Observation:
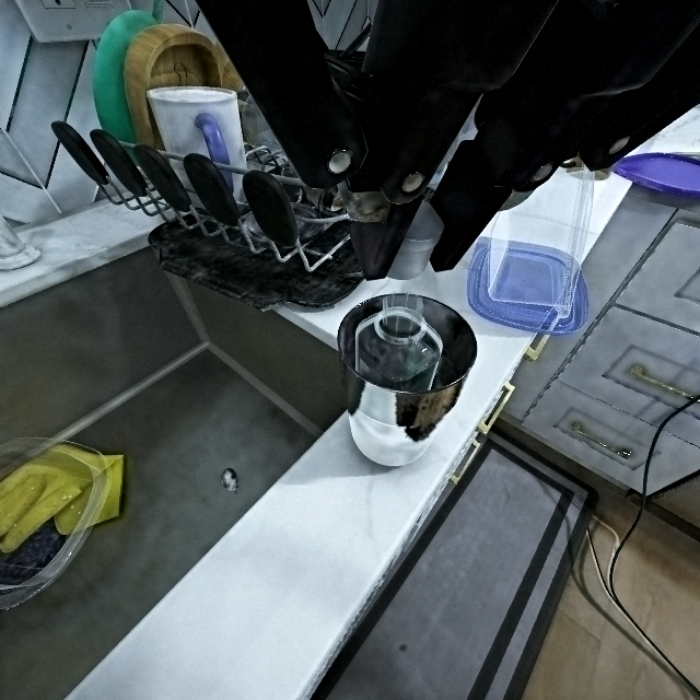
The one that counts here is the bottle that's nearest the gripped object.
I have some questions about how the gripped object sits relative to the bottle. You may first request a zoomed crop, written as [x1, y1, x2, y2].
[330, 210, 460, 340]
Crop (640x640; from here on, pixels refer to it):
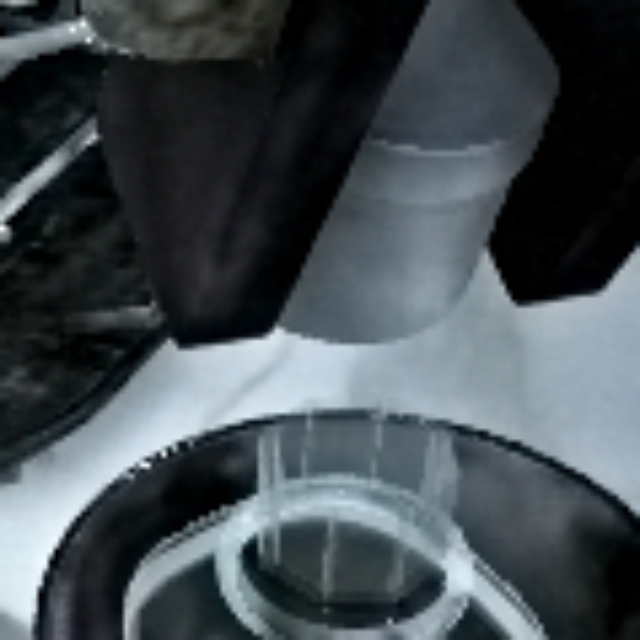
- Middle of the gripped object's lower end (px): [328, 236]
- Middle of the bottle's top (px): [359, 452]
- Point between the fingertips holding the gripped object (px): [353, 224]
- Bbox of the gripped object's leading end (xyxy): [184, 135, 471, 347]
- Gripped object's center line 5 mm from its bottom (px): [345, 186]
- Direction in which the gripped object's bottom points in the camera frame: [-0.13, 0.51, 0.85]
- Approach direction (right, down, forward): [0.01, 0.67, 0.74]
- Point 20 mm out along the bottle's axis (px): [386, 257]
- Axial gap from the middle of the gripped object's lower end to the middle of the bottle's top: 22.8 mm
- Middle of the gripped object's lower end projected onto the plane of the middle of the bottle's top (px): [304, 462]
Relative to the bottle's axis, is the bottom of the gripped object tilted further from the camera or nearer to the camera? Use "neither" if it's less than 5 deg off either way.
Further
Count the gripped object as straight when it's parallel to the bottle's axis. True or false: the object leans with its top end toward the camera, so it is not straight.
True
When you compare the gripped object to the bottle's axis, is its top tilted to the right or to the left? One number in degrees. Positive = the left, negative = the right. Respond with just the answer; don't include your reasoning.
-10
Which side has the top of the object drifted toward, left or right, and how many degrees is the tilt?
Right, 10°
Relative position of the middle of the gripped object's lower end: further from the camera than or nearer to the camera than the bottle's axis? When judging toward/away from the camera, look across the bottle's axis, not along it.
Nearer
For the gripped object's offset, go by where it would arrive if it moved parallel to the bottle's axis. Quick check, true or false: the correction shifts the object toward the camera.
False
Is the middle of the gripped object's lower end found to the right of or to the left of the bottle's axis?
Left
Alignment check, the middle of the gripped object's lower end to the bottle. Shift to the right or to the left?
Right
